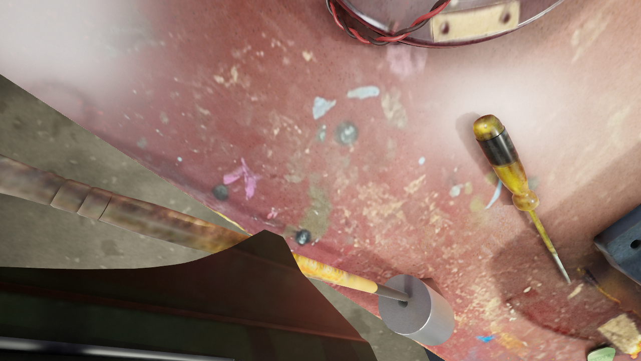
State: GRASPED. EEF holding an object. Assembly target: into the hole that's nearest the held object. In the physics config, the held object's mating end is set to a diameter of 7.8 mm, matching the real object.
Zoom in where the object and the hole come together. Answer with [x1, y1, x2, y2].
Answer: [350, 260, 450, 360]
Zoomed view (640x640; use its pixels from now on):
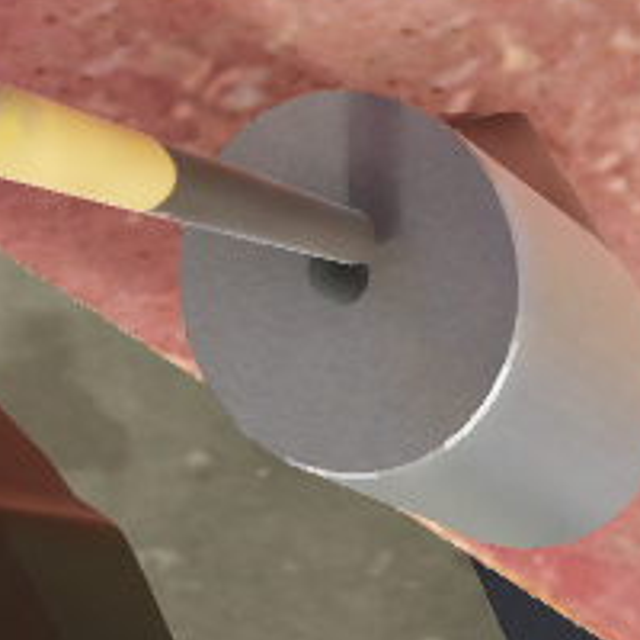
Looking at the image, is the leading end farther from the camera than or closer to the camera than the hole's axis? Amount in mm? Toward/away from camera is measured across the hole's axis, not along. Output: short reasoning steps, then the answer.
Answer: Leading end at [358, 239], hole at [338, 270]
Gap along the axis ≈ 4.4 mm
Pushed straight in, it lands at [372, 247]
Its miss has a component of 21.3 px closer to the camera
Scale that way ≈ 7.36 px/mm
Offset = 21.3 / 7.36 = 2.9 mm
Final answer: 2.9 mm closer
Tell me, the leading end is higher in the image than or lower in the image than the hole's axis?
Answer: higher
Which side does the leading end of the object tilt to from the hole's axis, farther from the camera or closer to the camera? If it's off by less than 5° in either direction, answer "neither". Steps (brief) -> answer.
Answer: Leading end at [358, 239]
50 mm back along its center line: [150, 174]
If it were straight, that would be at [175, 126]
The difference has a component of 3.5 px farther from the camera
At about 7.73 px/mm, that's 3.5 / 7.73 = 0.5 mm
Its tail end leans asin(0.5 / 50) = 1° that way, so its leading end points closer to the camera
Final answer: neither
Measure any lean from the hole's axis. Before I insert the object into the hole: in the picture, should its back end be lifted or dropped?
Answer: Lifted
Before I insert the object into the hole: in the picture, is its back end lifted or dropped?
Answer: Dropped
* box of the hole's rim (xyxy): [308, 236, 369, 305]
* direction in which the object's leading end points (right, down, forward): [0.68, 0.41, 0.61]
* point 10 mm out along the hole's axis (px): [305, 252]
